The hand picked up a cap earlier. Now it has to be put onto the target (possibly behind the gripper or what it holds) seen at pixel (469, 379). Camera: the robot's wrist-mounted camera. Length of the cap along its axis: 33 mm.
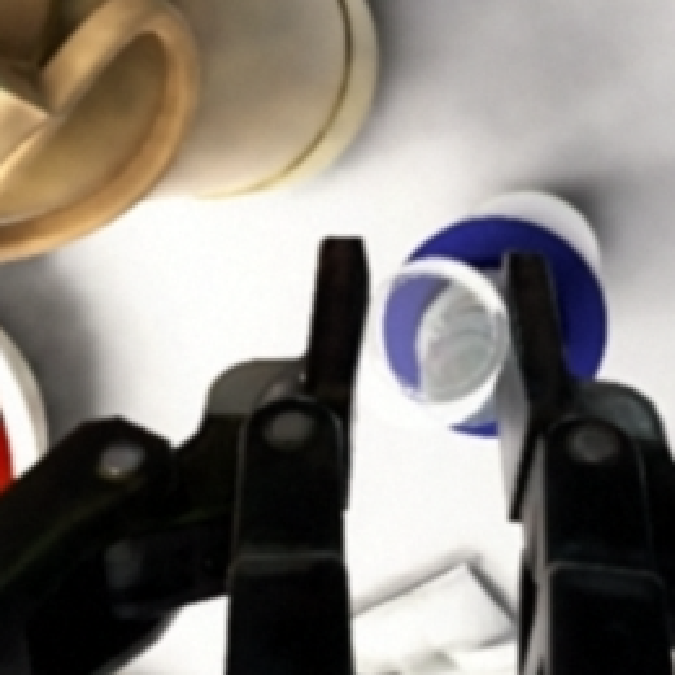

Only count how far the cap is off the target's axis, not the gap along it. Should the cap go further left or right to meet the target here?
right
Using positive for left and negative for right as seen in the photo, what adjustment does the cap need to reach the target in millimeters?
-7.5 mm
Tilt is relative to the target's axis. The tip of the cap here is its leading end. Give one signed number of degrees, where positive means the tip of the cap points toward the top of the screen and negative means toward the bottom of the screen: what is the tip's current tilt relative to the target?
-16
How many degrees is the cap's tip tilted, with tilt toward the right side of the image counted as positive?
-11°
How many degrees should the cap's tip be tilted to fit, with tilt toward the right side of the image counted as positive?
11°
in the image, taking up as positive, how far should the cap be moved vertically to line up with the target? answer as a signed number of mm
-6.1 mm
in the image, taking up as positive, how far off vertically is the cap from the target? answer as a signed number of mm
+6.1 mm
